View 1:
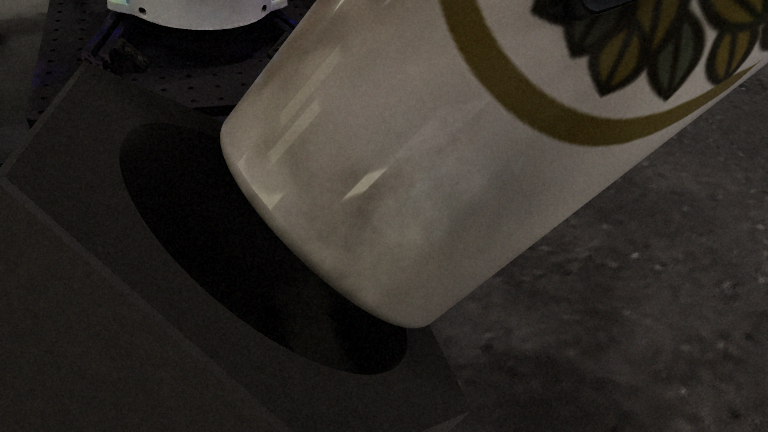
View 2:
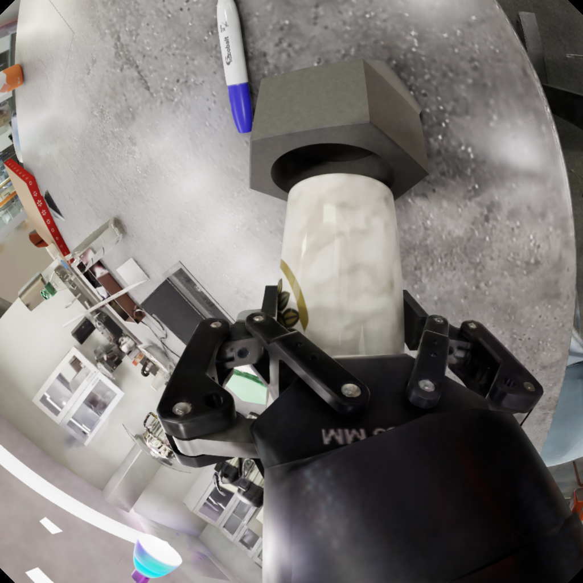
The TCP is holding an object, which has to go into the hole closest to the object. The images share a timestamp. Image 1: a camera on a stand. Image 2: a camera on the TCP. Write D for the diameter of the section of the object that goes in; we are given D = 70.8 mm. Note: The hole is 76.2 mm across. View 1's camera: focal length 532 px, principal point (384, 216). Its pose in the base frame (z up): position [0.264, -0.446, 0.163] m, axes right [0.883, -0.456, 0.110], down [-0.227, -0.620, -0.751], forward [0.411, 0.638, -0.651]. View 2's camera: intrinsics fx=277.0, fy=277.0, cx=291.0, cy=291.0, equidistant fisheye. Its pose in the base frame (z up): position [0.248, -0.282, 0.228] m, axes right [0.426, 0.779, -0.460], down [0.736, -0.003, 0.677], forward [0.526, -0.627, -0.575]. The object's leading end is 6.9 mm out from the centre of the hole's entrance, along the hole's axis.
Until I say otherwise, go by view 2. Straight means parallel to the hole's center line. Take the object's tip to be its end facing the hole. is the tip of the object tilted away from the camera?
no

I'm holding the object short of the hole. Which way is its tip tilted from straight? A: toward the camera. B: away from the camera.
A

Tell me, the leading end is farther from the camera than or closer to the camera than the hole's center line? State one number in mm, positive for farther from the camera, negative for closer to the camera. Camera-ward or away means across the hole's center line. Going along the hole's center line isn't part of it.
7.4

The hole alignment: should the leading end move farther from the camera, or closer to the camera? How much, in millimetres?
7.4 mm closer

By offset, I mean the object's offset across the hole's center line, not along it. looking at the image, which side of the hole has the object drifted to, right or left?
right

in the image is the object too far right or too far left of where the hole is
too far right

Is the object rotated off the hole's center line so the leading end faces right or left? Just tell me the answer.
Left

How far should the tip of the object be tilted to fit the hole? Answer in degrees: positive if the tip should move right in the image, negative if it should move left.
+2°
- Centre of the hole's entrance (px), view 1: (282, 237)
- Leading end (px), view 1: (327, 225)
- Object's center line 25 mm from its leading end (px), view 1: (402, 150)
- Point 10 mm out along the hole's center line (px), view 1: (310, 205)
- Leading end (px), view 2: (340, 194)
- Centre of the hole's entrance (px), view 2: (332, 178)
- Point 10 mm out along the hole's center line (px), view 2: (332, 193)
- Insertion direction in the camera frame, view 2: [0.07, -0.99, 0.09]
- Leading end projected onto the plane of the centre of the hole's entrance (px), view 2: (340, 184)
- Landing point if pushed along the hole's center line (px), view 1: (308, 246)

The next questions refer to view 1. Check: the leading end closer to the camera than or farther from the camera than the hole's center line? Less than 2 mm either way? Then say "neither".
Farther
